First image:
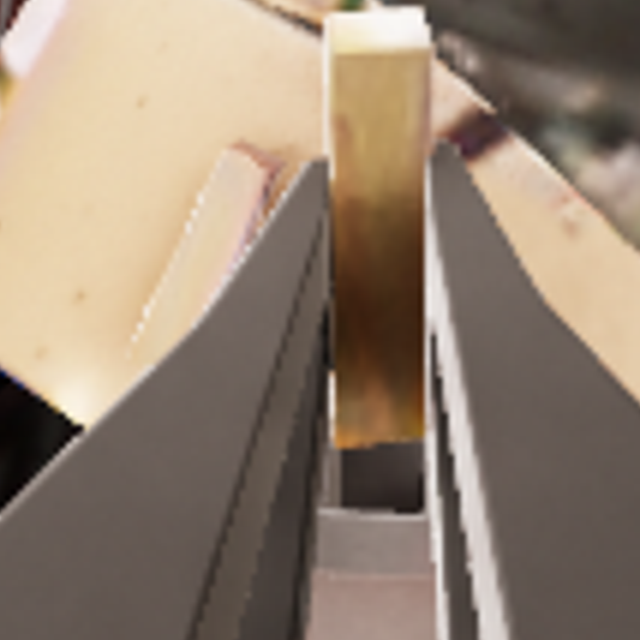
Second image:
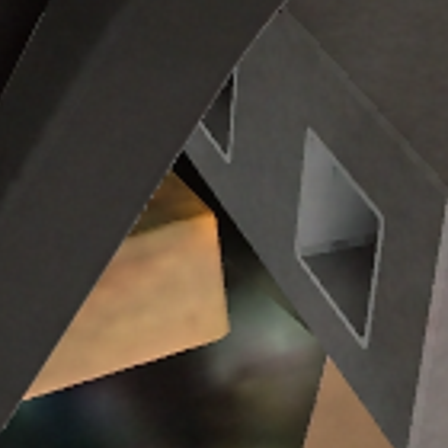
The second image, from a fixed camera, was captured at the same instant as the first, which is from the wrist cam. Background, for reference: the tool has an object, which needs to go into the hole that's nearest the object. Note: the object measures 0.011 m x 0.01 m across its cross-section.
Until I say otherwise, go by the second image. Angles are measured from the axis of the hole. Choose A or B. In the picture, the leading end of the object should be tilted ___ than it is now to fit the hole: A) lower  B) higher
A
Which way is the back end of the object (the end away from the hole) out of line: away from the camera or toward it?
Away from the camera
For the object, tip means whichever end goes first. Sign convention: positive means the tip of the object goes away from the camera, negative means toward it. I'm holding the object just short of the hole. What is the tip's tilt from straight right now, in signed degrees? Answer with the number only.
-3
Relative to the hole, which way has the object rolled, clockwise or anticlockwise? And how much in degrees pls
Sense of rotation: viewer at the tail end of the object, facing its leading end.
anticlockwise, 10 degrees
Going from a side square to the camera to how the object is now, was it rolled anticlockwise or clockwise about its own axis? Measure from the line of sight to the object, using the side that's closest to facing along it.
clockwise
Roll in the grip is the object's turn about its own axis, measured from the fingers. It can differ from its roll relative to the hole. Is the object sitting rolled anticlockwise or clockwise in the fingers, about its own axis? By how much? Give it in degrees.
anticlockwise, 6 degrees
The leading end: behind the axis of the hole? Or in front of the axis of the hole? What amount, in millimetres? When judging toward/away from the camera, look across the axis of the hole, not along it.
in front, 1 mm
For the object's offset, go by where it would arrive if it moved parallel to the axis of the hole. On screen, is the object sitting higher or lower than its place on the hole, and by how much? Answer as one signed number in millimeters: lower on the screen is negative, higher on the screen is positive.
+1 mm
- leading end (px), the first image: [378, 409]
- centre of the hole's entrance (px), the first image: [377, 468]
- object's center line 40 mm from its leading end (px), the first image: [378, 97]
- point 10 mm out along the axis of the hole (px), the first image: [378, 406]
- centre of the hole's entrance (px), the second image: [336, 237]
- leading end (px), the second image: [196, 245]
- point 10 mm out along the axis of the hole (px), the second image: [211, 260]
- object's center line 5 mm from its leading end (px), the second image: [131, 264]
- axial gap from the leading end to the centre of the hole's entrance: 11 mm
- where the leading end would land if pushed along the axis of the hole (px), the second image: [338, 219]
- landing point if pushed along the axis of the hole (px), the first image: [377, 480]
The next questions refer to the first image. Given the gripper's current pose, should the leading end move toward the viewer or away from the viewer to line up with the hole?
away
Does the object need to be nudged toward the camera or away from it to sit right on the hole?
Away from it
